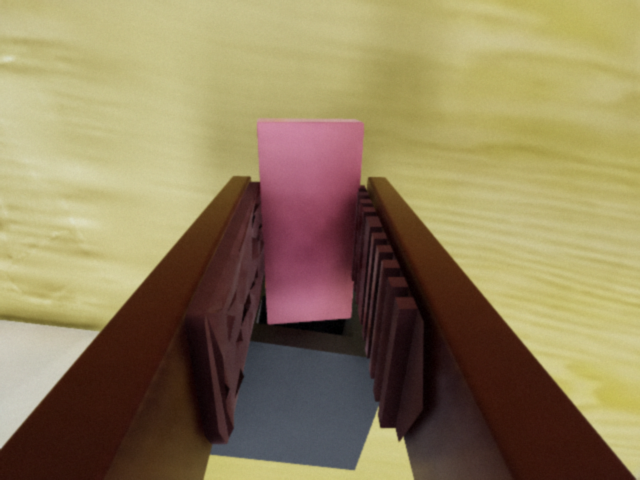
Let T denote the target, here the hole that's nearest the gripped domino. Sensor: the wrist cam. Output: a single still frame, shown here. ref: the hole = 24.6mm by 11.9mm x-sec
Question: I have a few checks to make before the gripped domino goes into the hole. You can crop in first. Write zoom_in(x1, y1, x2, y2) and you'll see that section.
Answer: zoom_in(160, 10, 510, 360)
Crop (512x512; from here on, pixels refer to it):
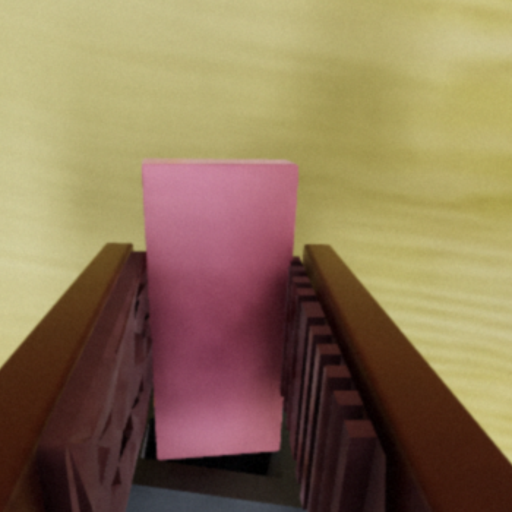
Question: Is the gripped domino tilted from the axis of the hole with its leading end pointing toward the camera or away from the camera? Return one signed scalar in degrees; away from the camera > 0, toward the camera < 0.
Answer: 1
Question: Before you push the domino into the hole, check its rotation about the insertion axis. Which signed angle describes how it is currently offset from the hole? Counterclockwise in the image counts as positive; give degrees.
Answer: +8°
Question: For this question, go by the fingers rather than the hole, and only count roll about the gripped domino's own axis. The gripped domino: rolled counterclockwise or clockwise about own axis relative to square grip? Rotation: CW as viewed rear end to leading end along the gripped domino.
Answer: Counterclockwise
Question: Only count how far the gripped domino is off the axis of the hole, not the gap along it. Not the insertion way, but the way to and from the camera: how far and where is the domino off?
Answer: 4.6 mm too close to the camera
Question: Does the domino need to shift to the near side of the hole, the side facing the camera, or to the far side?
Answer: far
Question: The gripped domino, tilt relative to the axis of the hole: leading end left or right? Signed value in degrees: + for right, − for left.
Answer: 10
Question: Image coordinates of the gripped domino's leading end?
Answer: (217, 442)
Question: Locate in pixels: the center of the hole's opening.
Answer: (213, 446)
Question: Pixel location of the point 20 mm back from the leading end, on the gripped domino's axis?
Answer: (217, 335)
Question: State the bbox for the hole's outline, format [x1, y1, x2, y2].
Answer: [140, 418, 282, 478]
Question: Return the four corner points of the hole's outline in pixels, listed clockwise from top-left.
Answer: (150, 418), (276, 437), (282, 478), (140, 457)
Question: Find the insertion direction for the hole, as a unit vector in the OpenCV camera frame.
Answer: [-0.19, 0.89, 0.40]
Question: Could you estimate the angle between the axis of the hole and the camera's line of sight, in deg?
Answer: 54
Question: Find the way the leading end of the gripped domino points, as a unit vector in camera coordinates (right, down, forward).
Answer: [-0.02, 0.91, 0.41]
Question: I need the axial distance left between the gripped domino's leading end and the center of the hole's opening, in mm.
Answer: 4.4
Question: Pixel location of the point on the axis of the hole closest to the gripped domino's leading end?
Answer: (217, 427)
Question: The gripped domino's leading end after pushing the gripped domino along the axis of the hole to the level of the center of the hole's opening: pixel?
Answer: (212, 463)
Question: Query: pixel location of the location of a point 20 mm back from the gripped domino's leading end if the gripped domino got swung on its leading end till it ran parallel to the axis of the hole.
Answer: (240, 337)
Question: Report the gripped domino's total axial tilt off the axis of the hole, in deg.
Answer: 10
